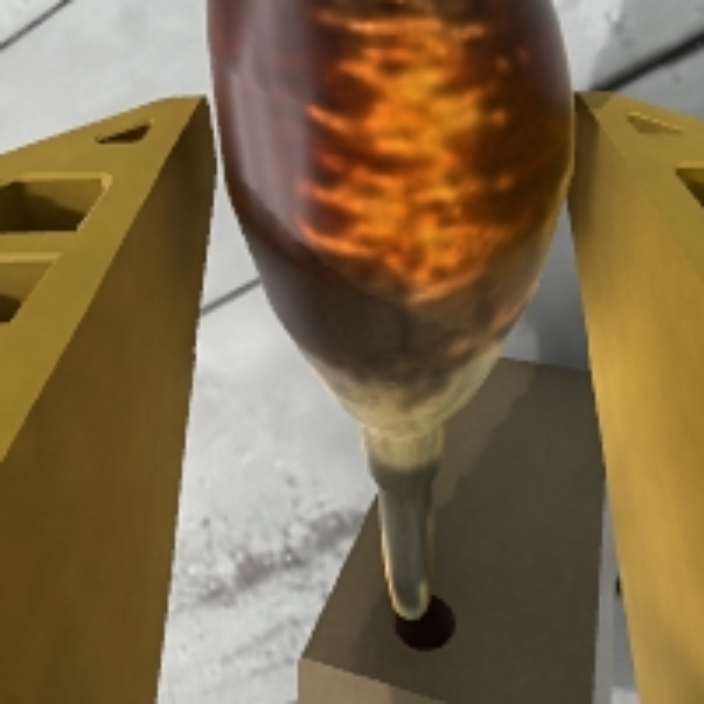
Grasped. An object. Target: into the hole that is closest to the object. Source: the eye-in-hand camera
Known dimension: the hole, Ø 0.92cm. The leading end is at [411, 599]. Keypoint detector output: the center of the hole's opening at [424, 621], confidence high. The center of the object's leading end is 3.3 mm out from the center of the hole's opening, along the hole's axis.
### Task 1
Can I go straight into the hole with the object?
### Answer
No. Swing the object's back end 19 degrees away from the camera, pivoting on its leading end. Move the object 2.0 mm right. Then guide it straight in.
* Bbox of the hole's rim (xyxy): [394, 594, 455, 650]
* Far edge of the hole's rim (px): [424, 594]
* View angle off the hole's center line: 49 degrees
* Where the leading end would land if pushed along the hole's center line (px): [411, 623]
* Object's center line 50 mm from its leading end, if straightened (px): [406, 257]
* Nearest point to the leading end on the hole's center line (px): [424, 598]
